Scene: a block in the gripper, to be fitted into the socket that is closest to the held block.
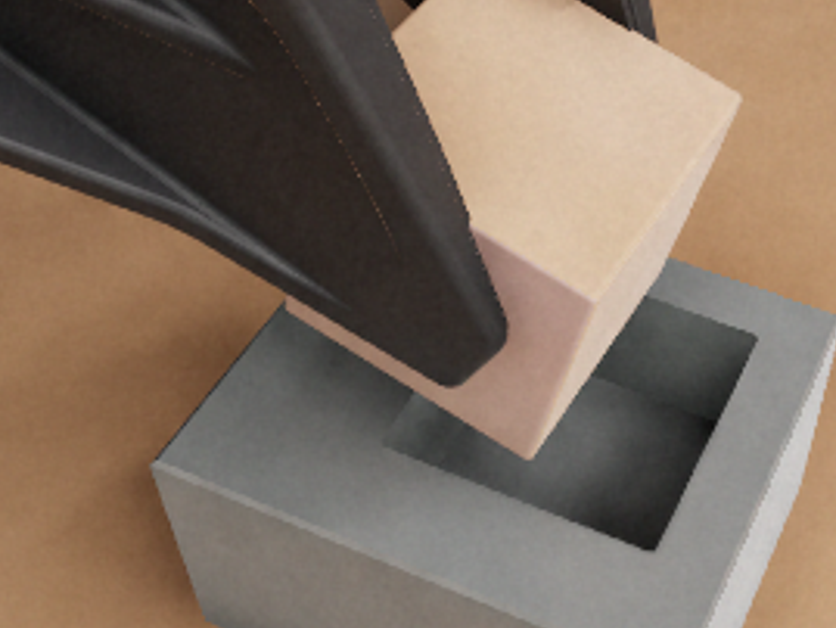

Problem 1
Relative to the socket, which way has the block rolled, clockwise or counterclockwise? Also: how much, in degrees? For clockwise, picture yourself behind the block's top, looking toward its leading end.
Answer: clockwise, 4 deg
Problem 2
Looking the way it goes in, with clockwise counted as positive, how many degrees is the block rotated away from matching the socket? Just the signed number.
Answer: +4
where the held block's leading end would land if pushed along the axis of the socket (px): (483,329)
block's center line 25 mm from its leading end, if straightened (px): (474,103)
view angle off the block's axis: 35 deg
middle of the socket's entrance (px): (577,388)
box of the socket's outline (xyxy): [378, 248, 760, 553]
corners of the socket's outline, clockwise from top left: (513,248), (760,335), (654,553), (378,445)
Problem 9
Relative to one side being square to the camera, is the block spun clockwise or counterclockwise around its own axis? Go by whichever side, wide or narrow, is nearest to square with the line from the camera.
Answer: clockwise
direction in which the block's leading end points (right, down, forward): [-0.26, 0.53, 0.81]
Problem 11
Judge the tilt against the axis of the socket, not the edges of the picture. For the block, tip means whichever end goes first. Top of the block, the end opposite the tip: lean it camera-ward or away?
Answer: Away
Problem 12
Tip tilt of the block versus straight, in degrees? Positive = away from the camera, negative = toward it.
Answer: +8°
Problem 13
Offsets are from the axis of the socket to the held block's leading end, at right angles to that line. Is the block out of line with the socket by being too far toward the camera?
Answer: No
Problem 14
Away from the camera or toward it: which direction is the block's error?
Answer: Away from the camera.
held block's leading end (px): (482,289)
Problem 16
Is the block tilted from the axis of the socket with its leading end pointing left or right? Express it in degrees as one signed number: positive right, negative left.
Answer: -11
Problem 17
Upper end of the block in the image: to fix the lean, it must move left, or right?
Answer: left
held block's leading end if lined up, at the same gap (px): (578,348)
